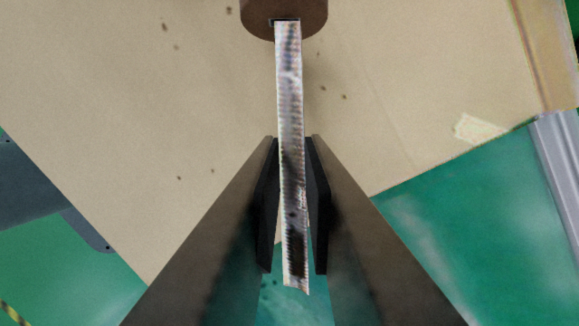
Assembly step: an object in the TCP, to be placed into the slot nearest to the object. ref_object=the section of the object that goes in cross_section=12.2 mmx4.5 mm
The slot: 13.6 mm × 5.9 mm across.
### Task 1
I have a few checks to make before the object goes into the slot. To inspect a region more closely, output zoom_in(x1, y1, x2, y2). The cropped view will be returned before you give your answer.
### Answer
zoom_in(190, 0, 350, 160)
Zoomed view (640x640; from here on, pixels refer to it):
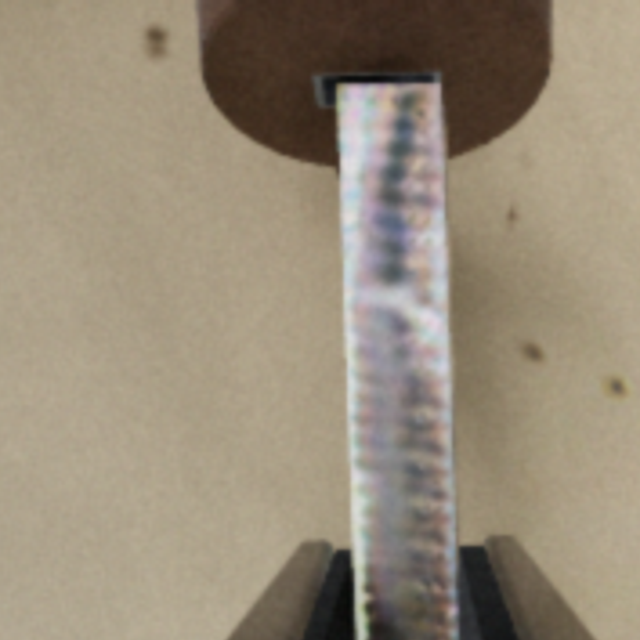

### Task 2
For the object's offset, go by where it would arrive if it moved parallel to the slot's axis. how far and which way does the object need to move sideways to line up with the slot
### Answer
2 mm left

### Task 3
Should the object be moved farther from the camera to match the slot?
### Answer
Yes

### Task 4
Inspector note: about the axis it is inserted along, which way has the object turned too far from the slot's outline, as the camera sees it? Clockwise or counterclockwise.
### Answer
counterclockwise
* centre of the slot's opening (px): [377, 89]
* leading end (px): [392, 88]
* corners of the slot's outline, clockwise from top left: [320, 76], [433, 73], [430, 101], [324, 104]
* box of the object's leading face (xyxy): [337, 68, 442, 105]
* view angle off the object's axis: 61 degrees
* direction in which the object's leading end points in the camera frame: [-0.03, -0.99, -0.16]
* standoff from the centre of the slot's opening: 4 mm
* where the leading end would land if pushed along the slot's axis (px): [391, 52]
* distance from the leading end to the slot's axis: 7 mm
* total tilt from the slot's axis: 1 degree
